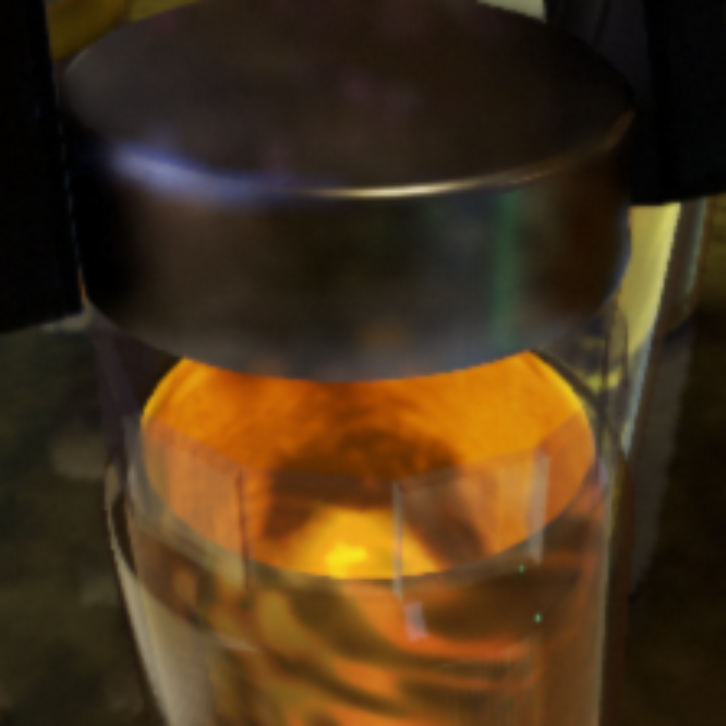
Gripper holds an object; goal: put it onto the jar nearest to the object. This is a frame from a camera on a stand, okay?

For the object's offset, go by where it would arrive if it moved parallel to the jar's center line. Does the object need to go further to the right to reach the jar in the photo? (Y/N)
Y
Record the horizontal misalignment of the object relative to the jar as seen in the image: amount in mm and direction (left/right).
1.5 mm left
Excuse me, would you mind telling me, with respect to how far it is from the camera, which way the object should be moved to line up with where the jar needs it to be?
Nearer the camera
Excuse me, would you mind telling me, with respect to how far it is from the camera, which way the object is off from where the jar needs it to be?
Too far from the camera
